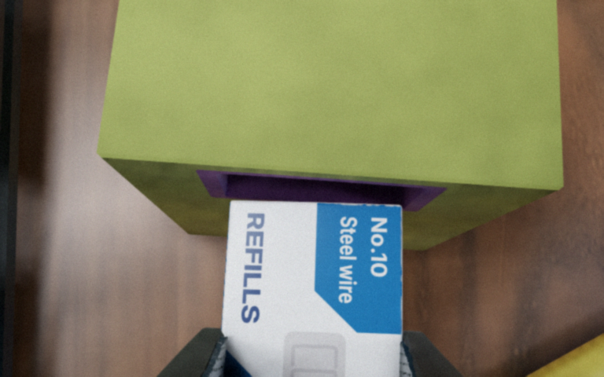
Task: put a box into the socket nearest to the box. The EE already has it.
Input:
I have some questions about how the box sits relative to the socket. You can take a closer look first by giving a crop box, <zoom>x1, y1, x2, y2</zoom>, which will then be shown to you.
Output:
<zoom>130, 27, 480, 377</zoom>
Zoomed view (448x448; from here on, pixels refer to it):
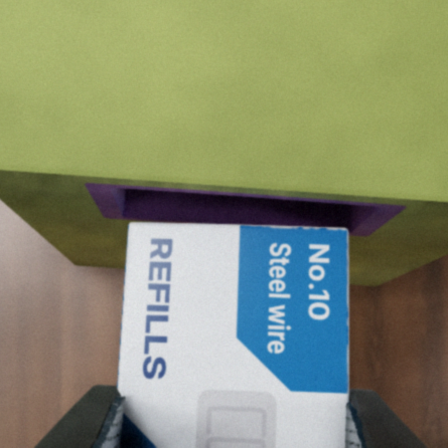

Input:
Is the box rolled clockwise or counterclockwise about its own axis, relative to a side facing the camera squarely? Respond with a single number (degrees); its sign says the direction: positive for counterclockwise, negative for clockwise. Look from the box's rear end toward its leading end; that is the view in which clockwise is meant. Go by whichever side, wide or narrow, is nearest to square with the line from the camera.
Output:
+1.1

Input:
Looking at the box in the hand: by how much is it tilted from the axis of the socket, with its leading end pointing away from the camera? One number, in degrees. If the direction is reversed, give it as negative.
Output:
+0.5

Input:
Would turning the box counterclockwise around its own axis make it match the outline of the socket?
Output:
no

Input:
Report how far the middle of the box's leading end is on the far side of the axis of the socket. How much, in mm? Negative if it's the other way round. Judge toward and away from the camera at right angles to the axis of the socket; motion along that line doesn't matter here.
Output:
+3.8

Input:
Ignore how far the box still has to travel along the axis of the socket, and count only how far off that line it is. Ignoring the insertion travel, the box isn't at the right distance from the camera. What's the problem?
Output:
It's too far from the camera.
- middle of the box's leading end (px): [238, 233]
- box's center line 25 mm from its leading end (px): [232, 413]
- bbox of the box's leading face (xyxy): [127, 220, 349, 245]
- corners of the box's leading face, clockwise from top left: [127, 220], [349, 226], [337, 245], [142, 239]
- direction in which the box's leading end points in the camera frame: [0.04, -0.97, 0.23]
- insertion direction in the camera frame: [0.06, -0.97, 0.22]
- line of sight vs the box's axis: 78.8°
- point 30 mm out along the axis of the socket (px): [227, 435]
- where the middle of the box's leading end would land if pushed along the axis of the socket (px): [239, 217]
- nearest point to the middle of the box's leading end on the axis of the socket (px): [240, 228]
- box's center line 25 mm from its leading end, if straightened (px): [227, 412]
